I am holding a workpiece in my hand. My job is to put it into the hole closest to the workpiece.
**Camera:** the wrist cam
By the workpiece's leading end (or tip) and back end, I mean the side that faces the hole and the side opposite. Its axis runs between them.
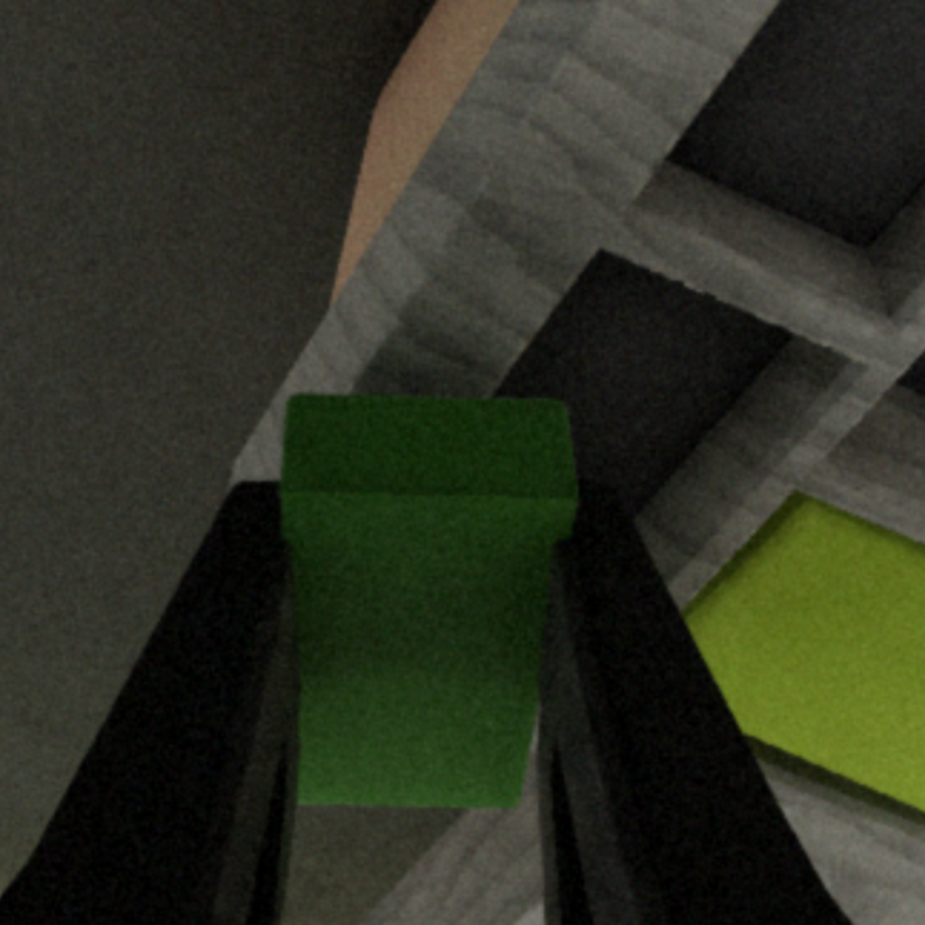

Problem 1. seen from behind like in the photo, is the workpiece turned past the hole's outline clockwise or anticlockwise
anticlockwise
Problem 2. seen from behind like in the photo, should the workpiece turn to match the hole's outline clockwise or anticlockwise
clockwise
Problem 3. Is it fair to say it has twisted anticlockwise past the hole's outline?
Yes
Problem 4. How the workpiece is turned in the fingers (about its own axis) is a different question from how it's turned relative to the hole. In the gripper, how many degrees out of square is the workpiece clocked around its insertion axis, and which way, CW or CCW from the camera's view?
2° CW
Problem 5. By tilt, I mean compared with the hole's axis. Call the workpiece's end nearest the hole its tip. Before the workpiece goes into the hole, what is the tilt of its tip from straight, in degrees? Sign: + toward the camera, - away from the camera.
+7°
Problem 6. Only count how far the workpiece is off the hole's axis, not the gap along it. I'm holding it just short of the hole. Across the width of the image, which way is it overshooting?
To the left.
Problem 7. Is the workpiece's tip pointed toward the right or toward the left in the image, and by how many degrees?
Toward the left, 5°
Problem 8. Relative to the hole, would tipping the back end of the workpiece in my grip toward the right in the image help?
No
